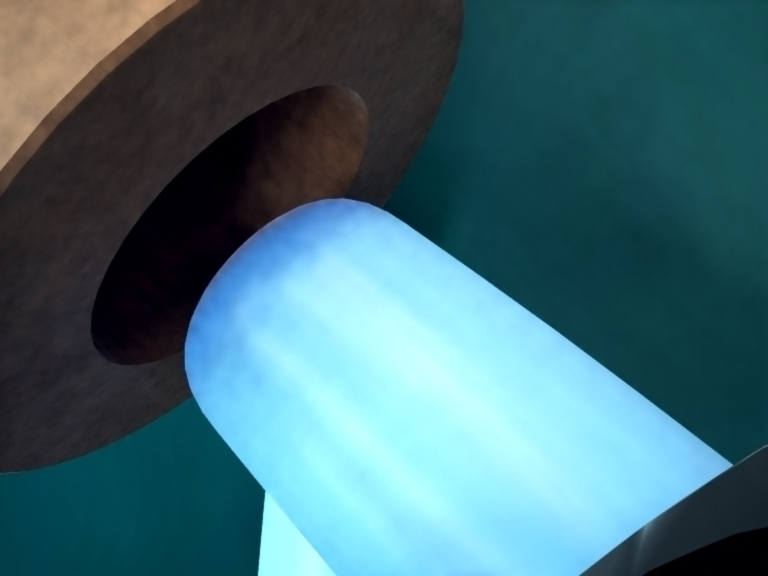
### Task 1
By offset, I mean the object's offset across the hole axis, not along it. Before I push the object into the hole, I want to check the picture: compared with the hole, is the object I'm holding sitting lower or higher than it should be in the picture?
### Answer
lower

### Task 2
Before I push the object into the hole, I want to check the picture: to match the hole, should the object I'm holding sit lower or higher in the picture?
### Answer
higher

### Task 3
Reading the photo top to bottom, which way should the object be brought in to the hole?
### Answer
Toward the top

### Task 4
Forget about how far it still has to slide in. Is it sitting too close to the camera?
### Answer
No

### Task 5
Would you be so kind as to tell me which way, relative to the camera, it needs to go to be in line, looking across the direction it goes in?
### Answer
Toward the camera
